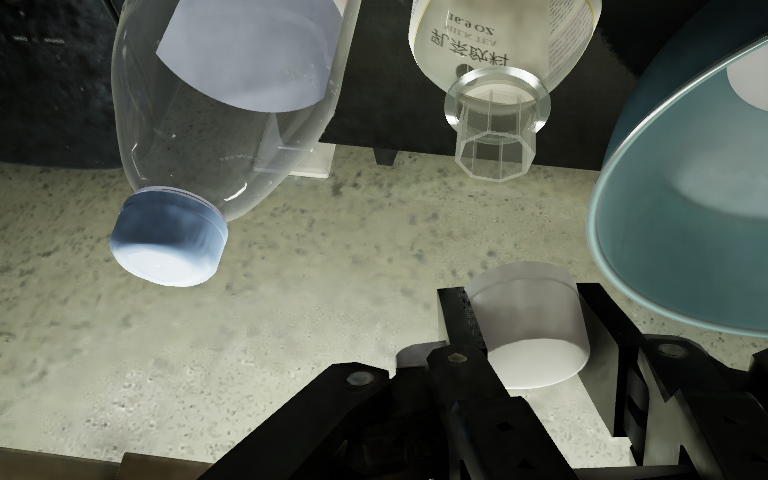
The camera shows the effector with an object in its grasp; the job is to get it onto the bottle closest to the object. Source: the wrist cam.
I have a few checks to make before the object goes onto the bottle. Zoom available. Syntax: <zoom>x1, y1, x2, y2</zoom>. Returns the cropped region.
<zoom>290, 0, 680, 390</zoom>
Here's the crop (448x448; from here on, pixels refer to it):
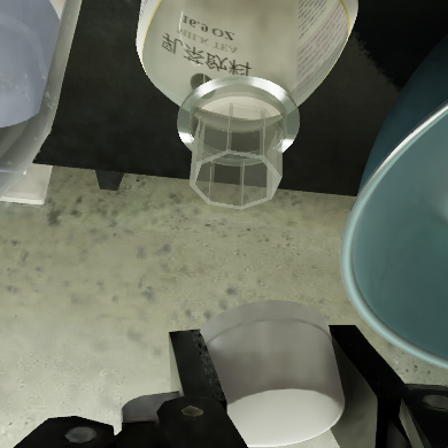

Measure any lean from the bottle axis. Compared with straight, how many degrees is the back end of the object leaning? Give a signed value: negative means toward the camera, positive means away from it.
-5.2°

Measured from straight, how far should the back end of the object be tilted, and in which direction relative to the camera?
5.2°, away from the camera

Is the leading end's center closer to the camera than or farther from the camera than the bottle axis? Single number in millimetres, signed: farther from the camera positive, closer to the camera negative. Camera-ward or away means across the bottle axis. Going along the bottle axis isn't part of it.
-2.2

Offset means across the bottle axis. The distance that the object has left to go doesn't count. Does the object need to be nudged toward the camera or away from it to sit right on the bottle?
Away from it
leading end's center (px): (261, 338)
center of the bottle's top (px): (234, 181)
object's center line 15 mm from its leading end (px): (272, 398)
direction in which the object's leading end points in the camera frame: [-0.02, -0.78, 0.62]
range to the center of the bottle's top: 19.8 cm
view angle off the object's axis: 57.4°
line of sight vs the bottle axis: 50.1°
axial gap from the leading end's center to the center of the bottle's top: 47.0 mm
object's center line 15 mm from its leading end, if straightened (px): (260, 401)
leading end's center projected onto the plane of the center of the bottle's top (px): (265, 175)
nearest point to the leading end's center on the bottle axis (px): (226, 341)
